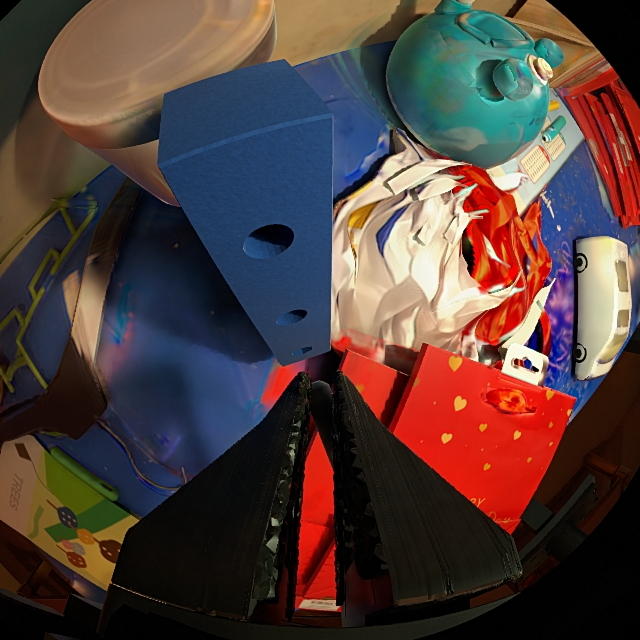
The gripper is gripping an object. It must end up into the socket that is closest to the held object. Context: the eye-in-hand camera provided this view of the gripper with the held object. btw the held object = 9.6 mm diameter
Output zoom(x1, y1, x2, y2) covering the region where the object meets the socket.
zoom(190, 270, 370, 450)
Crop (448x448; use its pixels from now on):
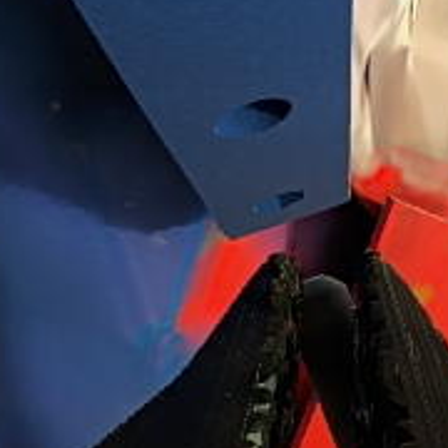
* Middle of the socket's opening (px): (253, 118)
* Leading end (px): (308, 280)
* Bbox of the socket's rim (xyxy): [213, 98, 292, 137]
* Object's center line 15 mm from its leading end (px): (343, 376)
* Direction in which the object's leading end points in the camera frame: [-0.34, -0.94, 0.09]
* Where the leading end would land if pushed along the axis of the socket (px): (249, 108)
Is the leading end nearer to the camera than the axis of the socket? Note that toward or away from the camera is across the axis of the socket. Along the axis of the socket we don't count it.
Yes
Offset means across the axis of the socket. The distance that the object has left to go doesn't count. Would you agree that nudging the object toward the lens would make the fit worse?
Yes
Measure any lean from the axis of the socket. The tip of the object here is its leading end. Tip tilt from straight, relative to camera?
15° toward the camera.
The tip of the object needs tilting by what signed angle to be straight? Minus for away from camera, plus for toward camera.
-15°
